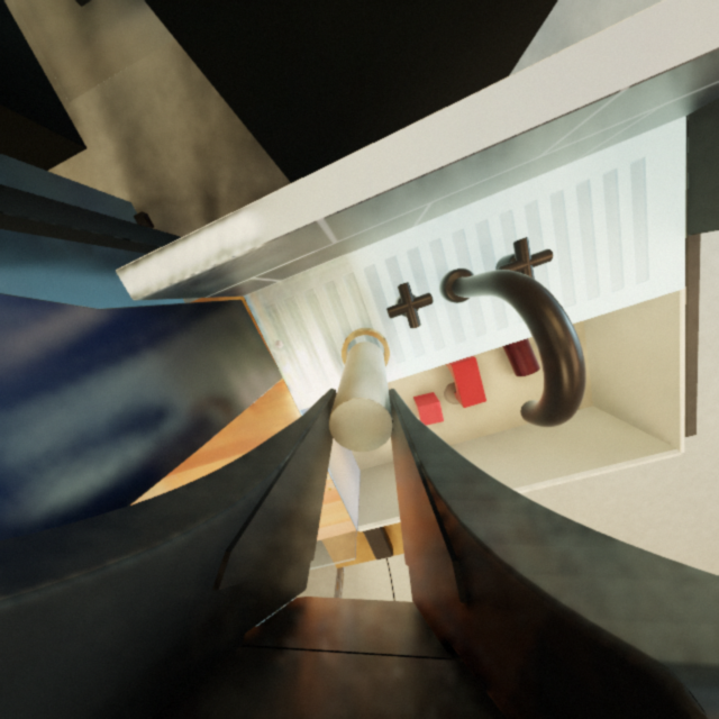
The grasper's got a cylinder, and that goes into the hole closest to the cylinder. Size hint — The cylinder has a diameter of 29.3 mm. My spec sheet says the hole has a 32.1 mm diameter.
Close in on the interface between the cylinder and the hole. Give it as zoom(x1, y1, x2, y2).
zoom(310, 330, 440, 460)
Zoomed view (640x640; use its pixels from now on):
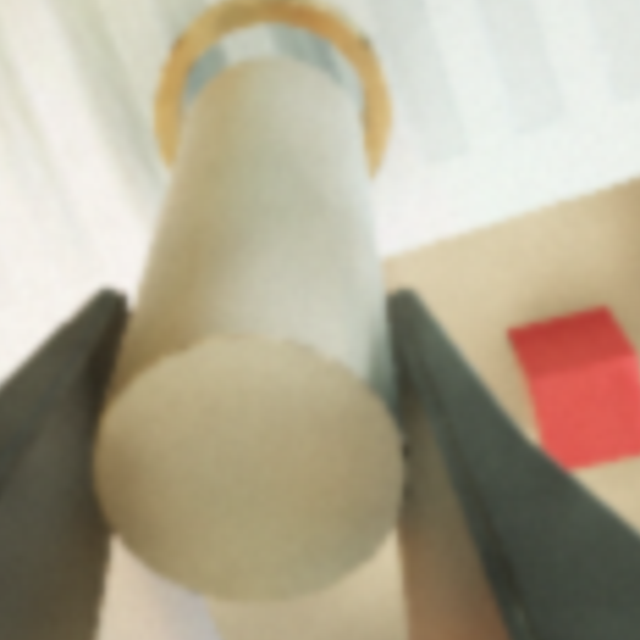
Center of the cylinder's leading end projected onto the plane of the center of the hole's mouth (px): [273, 129]
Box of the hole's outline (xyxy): [178, 24, 368, 209]
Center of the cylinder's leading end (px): [272, 142]
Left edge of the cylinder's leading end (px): [183, 137]
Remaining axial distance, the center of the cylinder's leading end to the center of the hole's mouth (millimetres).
Unclear from this far: probably 0 to 15 mm. A closer look would help.
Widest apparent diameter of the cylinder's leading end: 179 px
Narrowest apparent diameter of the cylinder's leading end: 168 px
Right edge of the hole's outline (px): [368, 124]
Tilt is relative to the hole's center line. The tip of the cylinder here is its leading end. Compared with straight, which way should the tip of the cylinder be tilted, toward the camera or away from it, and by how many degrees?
Away from the camera, 4°
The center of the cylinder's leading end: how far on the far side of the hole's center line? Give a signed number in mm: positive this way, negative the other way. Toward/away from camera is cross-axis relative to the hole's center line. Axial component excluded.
2
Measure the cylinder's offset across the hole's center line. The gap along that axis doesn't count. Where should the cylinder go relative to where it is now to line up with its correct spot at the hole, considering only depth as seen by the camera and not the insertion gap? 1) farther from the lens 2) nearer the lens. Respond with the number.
2
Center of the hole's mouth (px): [272, 119]
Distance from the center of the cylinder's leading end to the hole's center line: 2 mm
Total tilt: 4°
